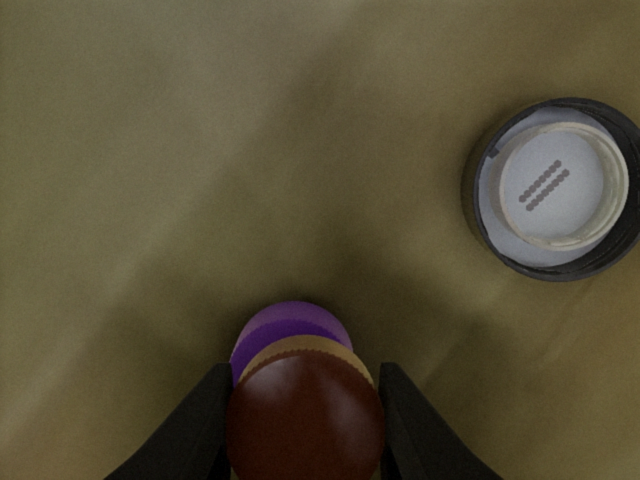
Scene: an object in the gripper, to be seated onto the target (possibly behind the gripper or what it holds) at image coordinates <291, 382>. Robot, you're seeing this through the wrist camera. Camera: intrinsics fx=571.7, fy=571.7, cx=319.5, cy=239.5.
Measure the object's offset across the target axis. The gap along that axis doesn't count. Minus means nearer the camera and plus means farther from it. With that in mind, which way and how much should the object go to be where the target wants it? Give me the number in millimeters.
+3.6 mm

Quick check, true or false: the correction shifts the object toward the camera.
False

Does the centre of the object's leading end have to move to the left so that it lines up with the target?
yes

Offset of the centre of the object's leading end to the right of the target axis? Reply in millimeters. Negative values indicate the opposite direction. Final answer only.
3.7

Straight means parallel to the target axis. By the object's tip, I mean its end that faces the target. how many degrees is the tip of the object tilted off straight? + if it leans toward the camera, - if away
-10°

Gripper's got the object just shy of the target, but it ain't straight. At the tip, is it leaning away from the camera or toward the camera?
Away

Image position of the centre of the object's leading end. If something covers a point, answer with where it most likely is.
(305, 405)

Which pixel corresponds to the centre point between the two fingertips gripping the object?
(306, 386)

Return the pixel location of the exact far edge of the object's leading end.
(299, 477)

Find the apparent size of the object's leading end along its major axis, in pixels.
143 px

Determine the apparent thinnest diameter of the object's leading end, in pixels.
142 px

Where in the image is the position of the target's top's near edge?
(296, 320)

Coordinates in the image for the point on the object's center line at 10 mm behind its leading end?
(305, 420)

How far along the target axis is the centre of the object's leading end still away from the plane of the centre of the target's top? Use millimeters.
18.8 mm

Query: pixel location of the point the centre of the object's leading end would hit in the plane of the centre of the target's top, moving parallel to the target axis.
(308, 370)
